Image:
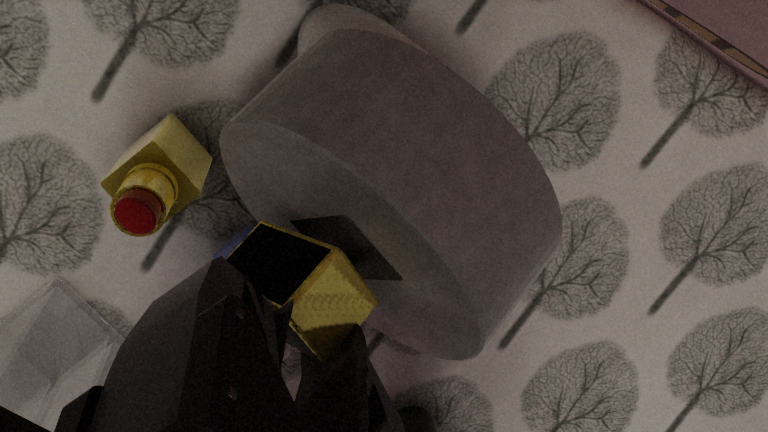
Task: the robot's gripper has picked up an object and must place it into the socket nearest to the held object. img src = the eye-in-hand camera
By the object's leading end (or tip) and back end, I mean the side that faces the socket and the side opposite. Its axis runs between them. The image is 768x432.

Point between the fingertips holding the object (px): x=304, y=287

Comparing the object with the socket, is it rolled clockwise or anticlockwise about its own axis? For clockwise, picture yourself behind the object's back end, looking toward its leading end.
Clockwise

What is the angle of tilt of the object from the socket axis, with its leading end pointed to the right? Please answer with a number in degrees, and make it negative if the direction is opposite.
-1

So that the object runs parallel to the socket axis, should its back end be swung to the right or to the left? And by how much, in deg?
1 deg left
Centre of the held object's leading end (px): x=320, y=258
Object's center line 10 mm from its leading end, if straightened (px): x=295, y=286
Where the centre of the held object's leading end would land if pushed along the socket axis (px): x=333, y=244
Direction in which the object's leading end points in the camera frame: [0.61, -0.71, 0.35]

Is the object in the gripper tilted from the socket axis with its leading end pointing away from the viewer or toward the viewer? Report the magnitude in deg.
1 deg toward
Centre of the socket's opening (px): x=343, y=249

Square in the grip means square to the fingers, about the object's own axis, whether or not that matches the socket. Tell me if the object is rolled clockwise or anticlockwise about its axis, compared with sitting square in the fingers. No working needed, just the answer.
Clockwise
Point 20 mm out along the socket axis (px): x=293, y=306
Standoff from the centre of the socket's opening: 5 mm

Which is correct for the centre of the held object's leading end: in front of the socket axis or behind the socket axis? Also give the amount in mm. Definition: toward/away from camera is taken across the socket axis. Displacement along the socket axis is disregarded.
3 mm behind

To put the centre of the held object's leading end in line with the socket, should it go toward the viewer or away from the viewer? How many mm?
3 mm toward
